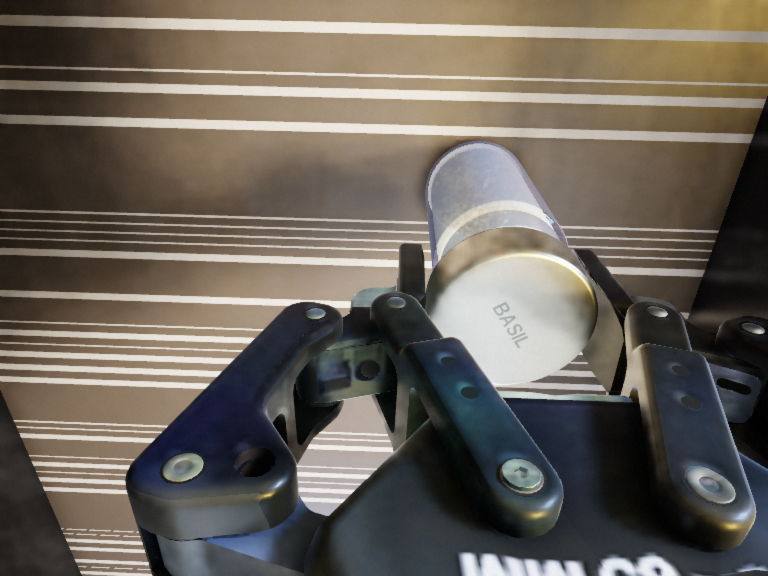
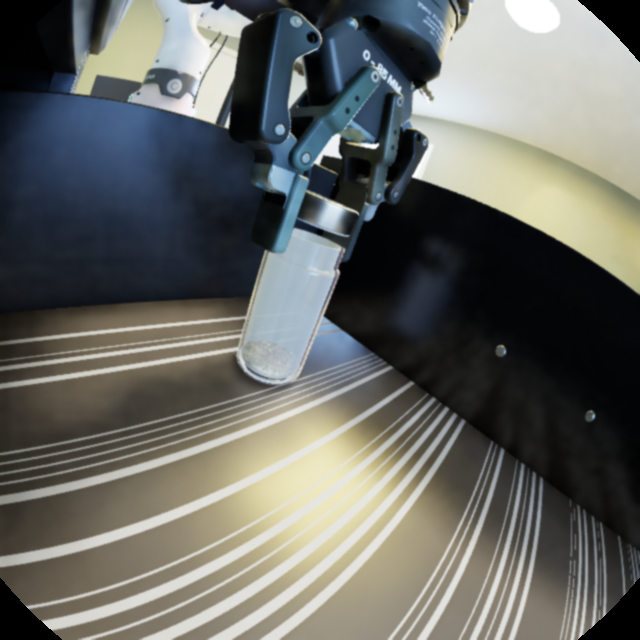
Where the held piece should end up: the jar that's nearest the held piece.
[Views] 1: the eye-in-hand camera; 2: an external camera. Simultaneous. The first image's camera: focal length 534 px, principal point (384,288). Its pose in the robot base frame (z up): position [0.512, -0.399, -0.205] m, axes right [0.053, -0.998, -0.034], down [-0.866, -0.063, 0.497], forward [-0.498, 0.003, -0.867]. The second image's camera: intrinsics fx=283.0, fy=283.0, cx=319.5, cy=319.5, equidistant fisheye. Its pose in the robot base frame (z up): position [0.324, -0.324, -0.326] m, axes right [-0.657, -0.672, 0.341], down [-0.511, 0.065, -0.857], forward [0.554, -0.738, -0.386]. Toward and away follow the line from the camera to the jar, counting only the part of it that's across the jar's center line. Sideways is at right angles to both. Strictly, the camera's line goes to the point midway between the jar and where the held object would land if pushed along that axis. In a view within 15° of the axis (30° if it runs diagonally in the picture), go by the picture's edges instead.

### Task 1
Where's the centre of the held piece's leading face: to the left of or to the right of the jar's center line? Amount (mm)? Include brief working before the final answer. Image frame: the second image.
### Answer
Leading end at (311,219), jar at (304,257)
Gap along the axis ≈ 21.3 mm
Pushed straight on, it lands at (298,255)
Its miss has a component of 6.0 px to the left
Scale that way ≈ 1.79 px/mm
Offset = 6.0 / 1.79 = 3.4 mm
Answer: 3.4 mm left
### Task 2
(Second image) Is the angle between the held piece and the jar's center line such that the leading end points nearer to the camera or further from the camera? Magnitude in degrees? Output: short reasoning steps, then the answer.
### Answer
If it were straight, the held piece would be seen about 86° from end-on
It's seen about 84° from end-on
Its back end leans 86 - 84 = 2° nearer to the camera, so its leading end points further from the camera
Answer: 2° further
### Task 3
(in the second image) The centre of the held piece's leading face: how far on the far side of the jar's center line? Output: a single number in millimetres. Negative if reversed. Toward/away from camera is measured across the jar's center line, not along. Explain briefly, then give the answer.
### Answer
The second image: leading end at (311,219), jar at (304,257)
The first image: leading end at (503,295), jar at (501,267)
Let g be the gap along the axis, d the offset away from the second image's camera, and s the offset to the right in the second image
s ≈ -3.4 mm
In the second image it looks 20.7 mm out along the axis: 0.98 g + 0.21 d = 20.7
In the first image it looks -1.9 mm across the axis (right is positive): 0.94 d + 0.34 s = -1.9
Solving: g = 21.3 mm, d = -0.8 mm
Answer: -0.8
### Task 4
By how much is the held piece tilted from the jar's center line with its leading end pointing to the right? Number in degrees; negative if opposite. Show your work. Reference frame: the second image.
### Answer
Leading end at (311,219)
10 mm back along its center line: (318,202)
If it were straight, that would be at (317,202)
The difference has a component of 1.1 px to the right
At about 1.87 px/mm, that's 1.1 / 1.87 = 0.6 mm
Its back end leans asin(0.6 / 10) = 3° that way, so its leading end points to the left
Answer: -3
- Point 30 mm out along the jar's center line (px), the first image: (518,318)
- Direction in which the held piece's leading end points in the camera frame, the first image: [0.02, -0.55, 0.83]
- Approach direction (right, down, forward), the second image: [-0.34, 0.86, 0.39]
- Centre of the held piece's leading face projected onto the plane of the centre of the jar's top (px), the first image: (492,261)
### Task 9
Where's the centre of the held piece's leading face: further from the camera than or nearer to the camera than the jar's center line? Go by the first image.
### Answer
Nearer
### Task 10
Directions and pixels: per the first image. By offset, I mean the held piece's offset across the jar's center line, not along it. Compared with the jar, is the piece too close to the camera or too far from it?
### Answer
Too close
